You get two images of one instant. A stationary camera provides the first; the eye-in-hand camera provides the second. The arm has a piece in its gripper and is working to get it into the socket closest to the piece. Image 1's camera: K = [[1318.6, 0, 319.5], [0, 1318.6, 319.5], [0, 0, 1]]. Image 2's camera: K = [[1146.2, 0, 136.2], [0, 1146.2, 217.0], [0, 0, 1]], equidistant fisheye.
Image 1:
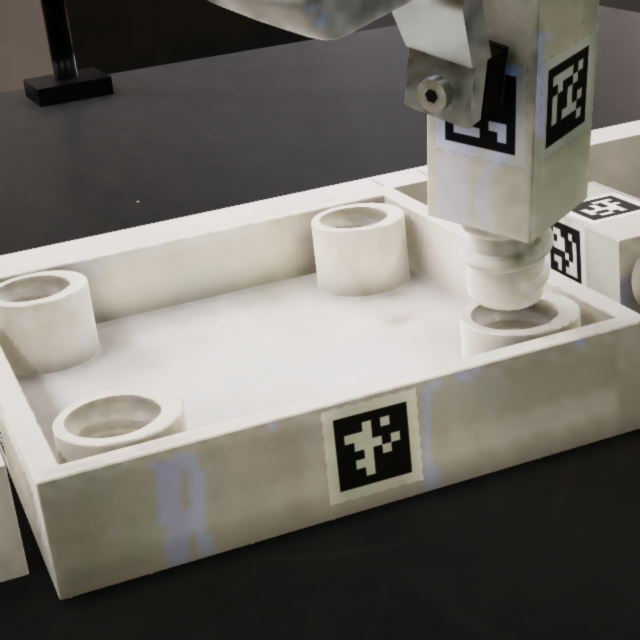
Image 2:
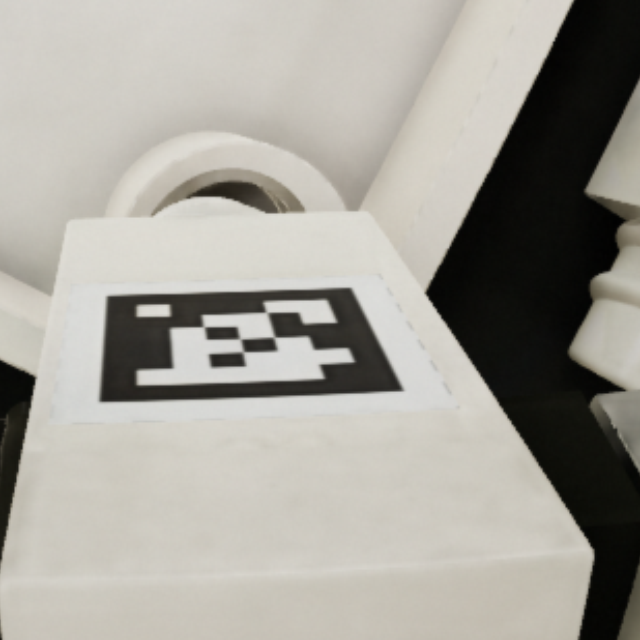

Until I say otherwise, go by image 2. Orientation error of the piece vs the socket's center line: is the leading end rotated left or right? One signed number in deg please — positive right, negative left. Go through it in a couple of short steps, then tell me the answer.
Leading end at (206, 272)
50 mm back along its center line: (241, 471)
If it were straight, that would be at (302, 381)
The difference has a component of 56.3 px left
At about 11.98 px/mm, that's 56.3 / 11.98 = 4.7 mm
Its back end leans asin(4.7 / 50) = 5° that way, so its leading end points right
Answer: 5
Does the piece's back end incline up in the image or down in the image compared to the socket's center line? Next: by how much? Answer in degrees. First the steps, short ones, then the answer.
Leading end at (206, 272)
50 mm back along its center line: (241, 471)
If it were straight, that would be at (302, 381)
The difference has a component of 90.2 px down in the image
At about 11.61 px/mm, that's 90.2 / 11.61 = 7.8 mm
Its back end leans asin(7.8 / 50) = 9° that way, so its leading end points up in the image
Answer: 9° down
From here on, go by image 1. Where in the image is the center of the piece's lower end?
(505, 293)
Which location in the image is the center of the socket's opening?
(514, 312)
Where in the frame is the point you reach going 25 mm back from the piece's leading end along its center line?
(507, 209)
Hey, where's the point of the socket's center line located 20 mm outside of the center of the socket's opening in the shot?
(510, 242)
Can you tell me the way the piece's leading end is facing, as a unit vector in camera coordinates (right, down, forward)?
[0.05, 0.85, 0.52]
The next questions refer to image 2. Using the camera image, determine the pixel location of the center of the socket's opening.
(231, 259)
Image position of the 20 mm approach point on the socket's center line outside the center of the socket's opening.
(263, 288)
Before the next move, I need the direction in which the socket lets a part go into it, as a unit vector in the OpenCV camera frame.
[-0.10, -0.13, 0.99]
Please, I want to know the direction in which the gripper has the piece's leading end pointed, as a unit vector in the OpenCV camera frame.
[0.00, -0.28, 0.96]
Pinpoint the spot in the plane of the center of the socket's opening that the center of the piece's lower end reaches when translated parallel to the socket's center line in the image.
(197, 262)
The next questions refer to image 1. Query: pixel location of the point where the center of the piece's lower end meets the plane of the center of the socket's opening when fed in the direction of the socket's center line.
(506, 318)
